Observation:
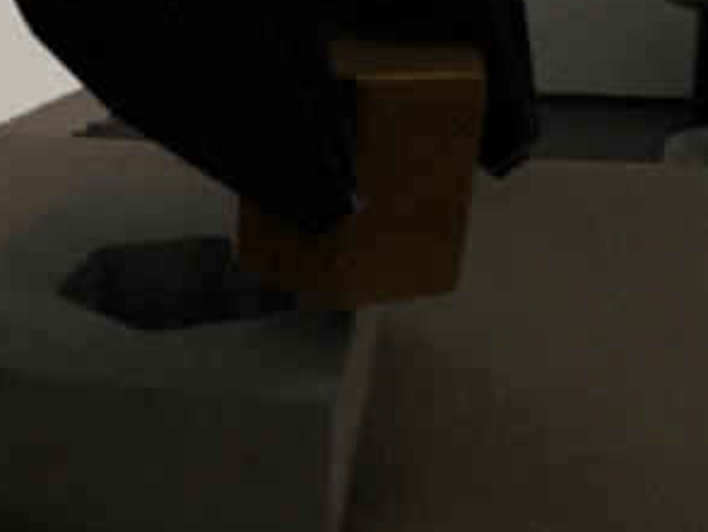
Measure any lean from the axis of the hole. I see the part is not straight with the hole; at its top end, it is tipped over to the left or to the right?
It is tipped to the right.
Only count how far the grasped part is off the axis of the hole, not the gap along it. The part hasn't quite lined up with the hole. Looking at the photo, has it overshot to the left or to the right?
It has overshot to the right.
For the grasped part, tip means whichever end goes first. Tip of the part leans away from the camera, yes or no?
Yes
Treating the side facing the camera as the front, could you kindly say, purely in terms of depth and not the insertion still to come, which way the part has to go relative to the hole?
Toward the back
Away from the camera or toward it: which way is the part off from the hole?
toward
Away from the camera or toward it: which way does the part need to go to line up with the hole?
away
